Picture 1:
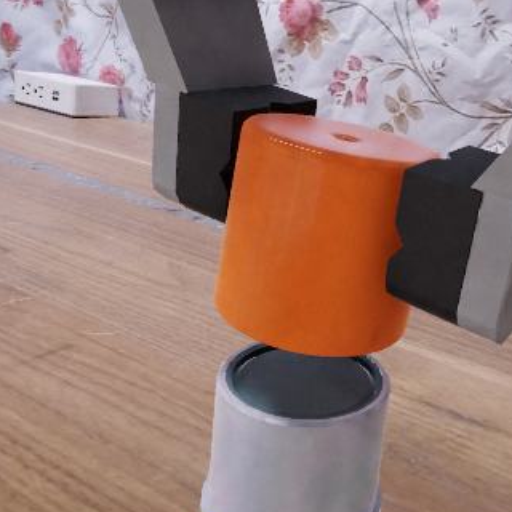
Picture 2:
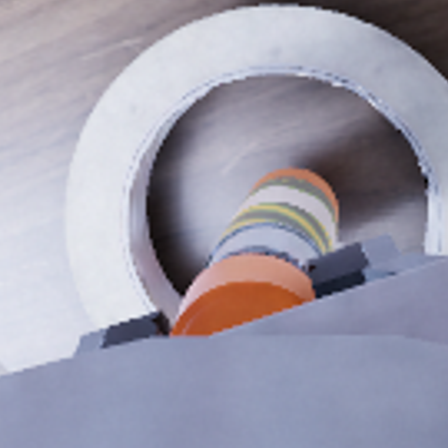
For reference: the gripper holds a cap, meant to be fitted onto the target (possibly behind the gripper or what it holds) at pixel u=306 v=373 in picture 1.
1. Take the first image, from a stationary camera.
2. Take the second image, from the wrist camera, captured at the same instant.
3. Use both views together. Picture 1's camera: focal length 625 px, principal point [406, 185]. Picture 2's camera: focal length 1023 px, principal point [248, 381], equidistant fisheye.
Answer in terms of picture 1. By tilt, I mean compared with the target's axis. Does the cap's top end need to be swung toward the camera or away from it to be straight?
The top end needs to be swung away from the camera.
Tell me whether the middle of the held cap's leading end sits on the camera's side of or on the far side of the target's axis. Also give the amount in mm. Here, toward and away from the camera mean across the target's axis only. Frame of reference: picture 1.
0.1 mm to the camera's side
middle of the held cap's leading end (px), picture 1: [312, 306]
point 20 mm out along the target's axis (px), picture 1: [320, 239]
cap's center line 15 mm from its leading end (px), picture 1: [333, 203]
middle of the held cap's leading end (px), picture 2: [252, 327]
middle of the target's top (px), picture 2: [258, 310]
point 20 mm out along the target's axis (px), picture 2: [246, 342]
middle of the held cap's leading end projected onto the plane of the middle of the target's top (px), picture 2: [258, 310]
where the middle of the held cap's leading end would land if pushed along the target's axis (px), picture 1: [305, 374]
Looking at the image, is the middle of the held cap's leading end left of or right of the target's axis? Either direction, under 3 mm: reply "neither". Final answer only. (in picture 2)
neither
